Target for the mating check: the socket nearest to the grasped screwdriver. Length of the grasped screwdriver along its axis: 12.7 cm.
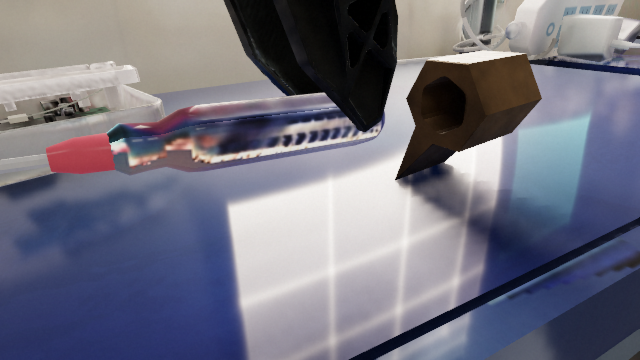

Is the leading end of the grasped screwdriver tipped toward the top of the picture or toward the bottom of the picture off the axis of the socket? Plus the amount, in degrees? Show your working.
Leading end at (374, 115)
50 mm back along its center line: (230, 135)
If it were straight, that would be at (232, 149)
The difference has a component of 14.2 px toward the top of the picture
At about 3.85 px/mm, that's 14.2 / 3.85 = 3.7 mm
Its rear end leans asin(3.7 / 50) = 4° that way, so its leading end points toward the bottom of the picture
Final answer: 4° down
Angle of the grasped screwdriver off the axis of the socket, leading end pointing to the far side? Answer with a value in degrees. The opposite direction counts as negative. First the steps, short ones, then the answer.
If it were straight, the grasped screwdriver would be seen about 49° from end-on
It's seen about 49° from end-on
Its rear end leans 49 - 49 = 0°
Final answer: 0
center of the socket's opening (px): (441, 105)
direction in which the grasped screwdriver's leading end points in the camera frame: [0.83, -0.20, 0.52]
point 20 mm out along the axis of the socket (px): (404, 115)
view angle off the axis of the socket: 40°
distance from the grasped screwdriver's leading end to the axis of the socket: 2.6 mm
